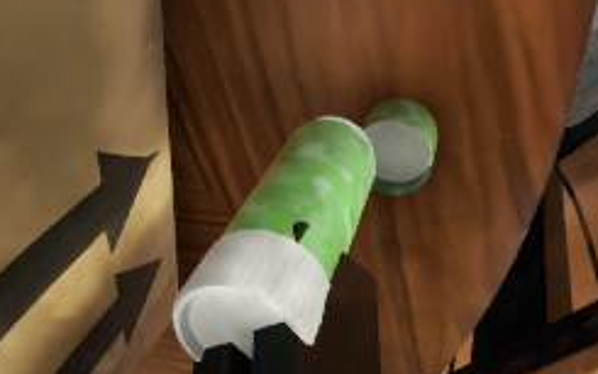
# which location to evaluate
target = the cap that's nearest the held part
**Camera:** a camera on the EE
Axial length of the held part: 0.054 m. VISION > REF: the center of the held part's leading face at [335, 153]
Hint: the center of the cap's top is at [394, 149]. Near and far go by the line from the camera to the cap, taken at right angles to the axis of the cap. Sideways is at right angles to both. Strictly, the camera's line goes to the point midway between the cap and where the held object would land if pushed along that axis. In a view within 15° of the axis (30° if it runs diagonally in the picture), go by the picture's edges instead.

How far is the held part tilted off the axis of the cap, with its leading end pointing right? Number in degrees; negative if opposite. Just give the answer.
-1

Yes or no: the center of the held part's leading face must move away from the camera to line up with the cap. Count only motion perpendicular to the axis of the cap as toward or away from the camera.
yes
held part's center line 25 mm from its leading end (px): [301, 219]
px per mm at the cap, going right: 4.3
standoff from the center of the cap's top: 1.8 cm
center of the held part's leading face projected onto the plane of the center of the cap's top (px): [354, 117]
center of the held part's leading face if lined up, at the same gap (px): [380, 188]
